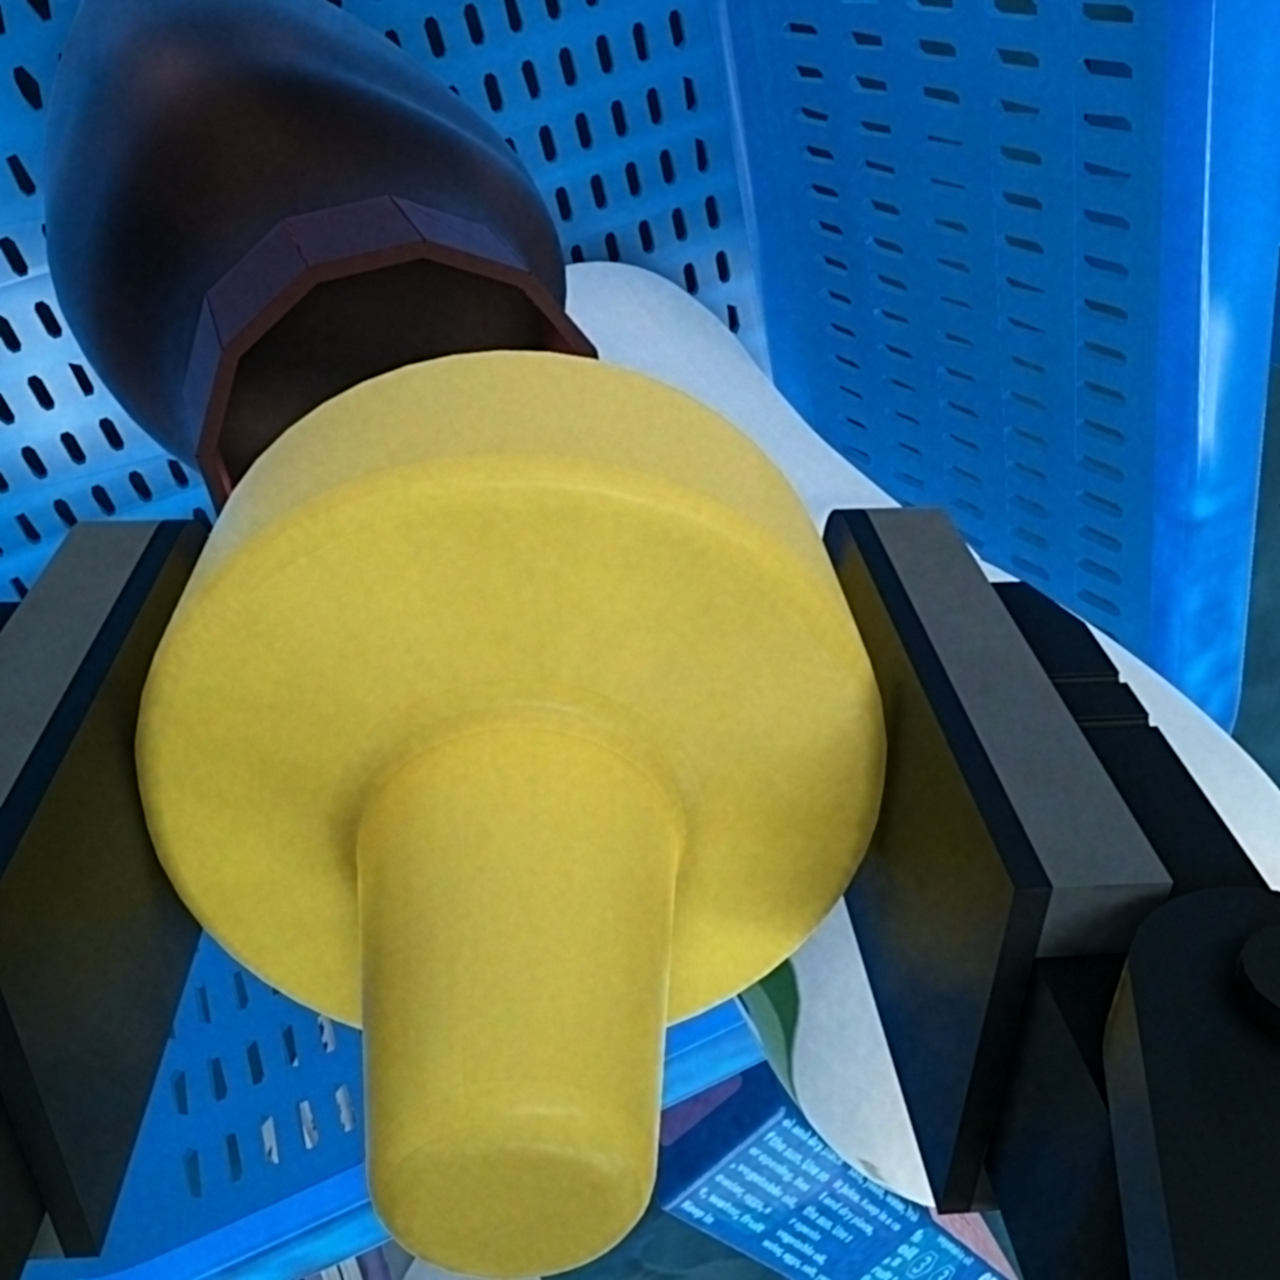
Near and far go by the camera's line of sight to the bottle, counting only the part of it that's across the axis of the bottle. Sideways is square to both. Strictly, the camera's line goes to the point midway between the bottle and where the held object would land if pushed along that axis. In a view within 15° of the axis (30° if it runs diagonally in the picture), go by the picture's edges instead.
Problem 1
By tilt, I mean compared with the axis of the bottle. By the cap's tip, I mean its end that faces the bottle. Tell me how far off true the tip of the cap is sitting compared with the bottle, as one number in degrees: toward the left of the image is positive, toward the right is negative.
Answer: -15.3°
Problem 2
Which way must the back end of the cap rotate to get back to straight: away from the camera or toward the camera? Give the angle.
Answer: Away from the camera, 7.2°
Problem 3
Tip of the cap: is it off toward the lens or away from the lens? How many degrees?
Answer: Away from the lens, 7.2°
